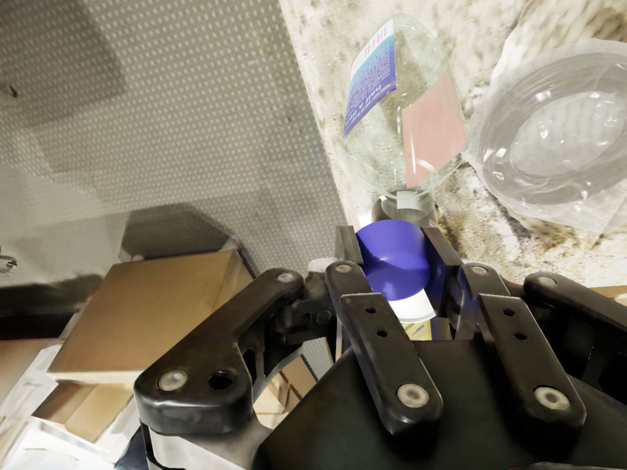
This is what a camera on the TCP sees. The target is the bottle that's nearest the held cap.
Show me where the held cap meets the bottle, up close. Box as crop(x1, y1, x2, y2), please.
crop(290, 120, 490, 320)
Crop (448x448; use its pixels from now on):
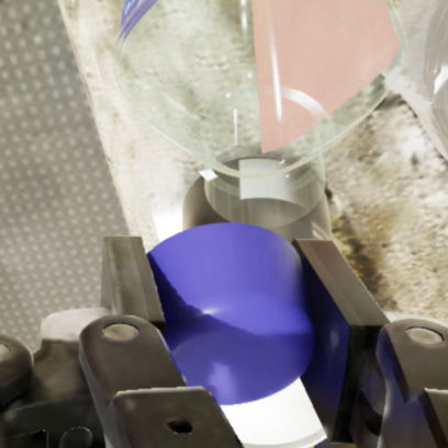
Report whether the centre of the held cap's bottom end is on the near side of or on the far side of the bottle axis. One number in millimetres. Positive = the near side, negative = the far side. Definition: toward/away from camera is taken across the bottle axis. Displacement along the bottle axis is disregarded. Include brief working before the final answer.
Leading end at (216,279), bottle at (264,185)
Gap along the axis ≈ 33.5 mm
Pushed straight on, it lands at (215,165)
Its miss has a component of 23.1 px to the near side
Scale that way ≈ 3.56 px/mm
Offset = 23.1 / 3.56 = 6.5 mm
Answer: 6.5
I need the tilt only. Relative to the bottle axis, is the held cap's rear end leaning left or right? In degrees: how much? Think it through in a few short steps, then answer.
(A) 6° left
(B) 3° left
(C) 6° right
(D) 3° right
Leading end at (216,279)
20 mm back along its center line: (230,367)
If it were straight, that would be at (217,364)
The difference has a component of 12.8 px right
At about 5.91 px/mm, that's 12.8 / 5.91 = 2.2 mm
Its rear end leans asin(2.2 / 20) = 6° that way, so its leading end points left
Answer: C
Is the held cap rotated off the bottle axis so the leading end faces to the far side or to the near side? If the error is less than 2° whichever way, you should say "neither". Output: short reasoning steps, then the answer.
If it were straight, the held cap would be seen about 47° from end-on
It's seen about 50° from end-on
Its rear end leans 50 - 47 = 3° to the far side, so its leading end points to the near side
Answer: Near side
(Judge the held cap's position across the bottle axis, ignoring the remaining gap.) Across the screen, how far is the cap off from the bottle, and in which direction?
10.1 mm to the left
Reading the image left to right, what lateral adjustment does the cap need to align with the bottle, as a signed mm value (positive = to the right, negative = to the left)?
+10.1 mm
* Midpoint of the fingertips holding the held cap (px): (211,283)
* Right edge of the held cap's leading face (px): (301,269)
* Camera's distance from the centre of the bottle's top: 19.9 cm
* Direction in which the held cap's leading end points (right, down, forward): [0.00, -0.74, 0.67]
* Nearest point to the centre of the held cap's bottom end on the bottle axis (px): (272,301)
